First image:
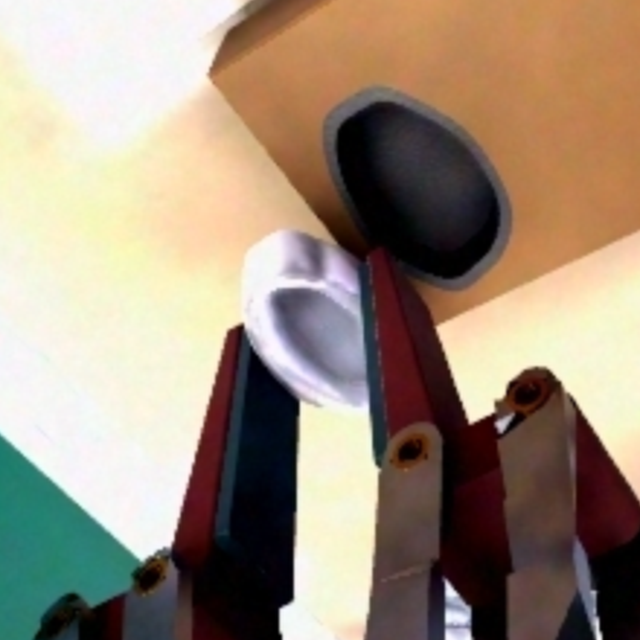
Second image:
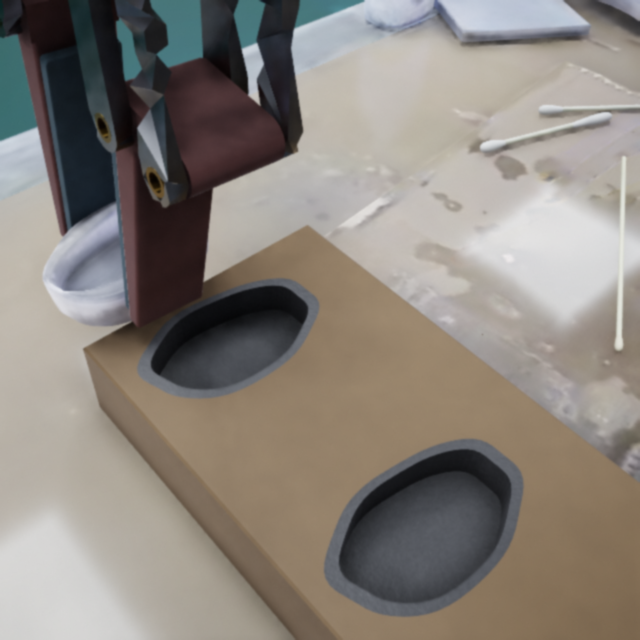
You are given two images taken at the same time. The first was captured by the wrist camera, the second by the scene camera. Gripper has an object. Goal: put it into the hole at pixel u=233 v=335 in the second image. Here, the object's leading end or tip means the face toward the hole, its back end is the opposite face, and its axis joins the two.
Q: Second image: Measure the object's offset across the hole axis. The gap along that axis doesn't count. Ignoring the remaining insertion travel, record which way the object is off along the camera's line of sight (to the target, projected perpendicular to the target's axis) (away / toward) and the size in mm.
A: Away, 23.1 mm

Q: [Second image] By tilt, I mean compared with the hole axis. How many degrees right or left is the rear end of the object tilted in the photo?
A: 3° left.

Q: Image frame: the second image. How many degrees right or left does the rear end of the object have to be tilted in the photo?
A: 3° right.

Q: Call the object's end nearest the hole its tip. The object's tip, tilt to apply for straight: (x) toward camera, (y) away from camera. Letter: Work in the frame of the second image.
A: x

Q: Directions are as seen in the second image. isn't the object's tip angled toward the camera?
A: no

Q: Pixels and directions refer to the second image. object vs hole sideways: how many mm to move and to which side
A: 25.3 mm, right

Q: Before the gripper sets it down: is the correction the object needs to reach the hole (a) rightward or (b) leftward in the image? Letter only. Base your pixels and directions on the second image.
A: a
